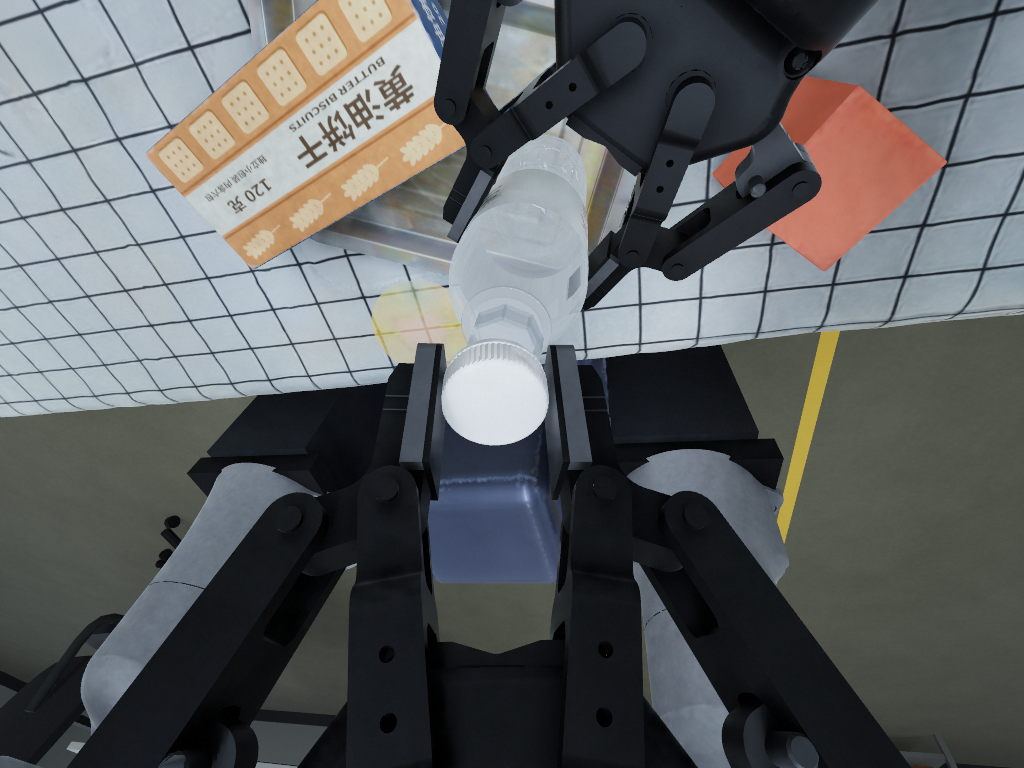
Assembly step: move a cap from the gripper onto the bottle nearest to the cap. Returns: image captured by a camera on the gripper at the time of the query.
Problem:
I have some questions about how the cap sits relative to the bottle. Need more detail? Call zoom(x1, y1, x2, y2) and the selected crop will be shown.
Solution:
zoom(390, 290, 560, 460)
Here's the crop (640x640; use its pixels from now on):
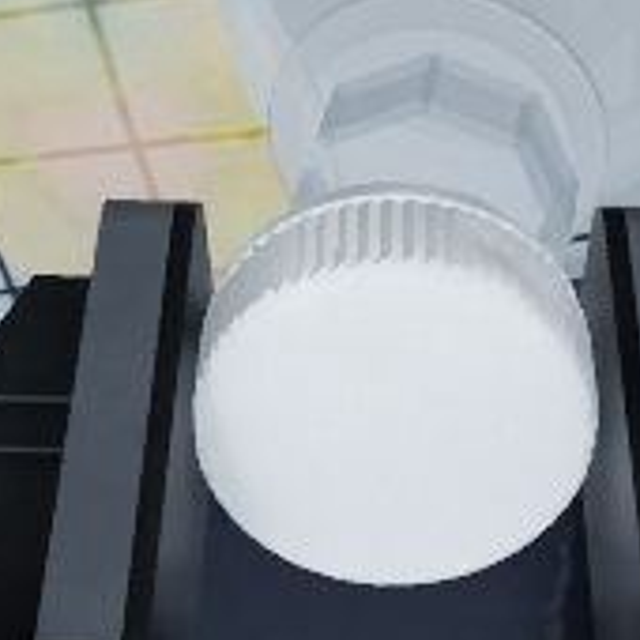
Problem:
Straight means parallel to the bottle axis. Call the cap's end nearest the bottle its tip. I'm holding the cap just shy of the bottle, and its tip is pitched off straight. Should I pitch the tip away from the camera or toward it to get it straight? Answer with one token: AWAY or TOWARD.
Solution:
TOWARD
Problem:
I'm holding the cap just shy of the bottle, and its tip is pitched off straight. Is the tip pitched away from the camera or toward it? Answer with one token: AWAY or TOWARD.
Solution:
AWAY
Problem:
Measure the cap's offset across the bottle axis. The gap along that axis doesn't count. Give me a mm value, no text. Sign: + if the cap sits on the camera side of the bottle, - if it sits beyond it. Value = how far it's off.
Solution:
-0.7
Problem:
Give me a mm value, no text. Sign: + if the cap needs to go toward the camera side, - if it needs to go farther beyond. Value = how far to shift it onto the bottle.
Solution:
0.7
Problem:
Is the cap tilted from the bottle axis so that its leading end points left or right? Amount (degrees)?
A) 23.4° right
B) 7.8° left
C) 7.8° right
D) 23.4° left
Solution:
B
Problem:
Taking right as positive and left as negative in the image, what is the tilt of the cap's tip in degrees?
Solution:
-7.8°
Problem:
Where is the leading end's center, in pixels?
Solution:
(395, 346)
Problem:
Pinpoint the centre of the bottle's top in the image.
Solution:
(427, 226)
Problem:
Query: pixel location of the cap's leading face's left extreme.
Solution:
(207, 313)
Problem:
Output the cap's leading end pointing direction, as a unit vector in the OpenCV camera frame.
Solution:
[-0.03, -0.56, 0.83]
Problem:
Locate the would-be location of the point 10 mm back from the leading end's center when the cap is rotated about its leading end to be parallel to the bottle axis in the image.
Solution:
(374, 429)
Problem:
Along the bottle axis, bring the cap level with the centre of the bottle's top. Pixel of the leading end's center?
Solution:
(424, 232)
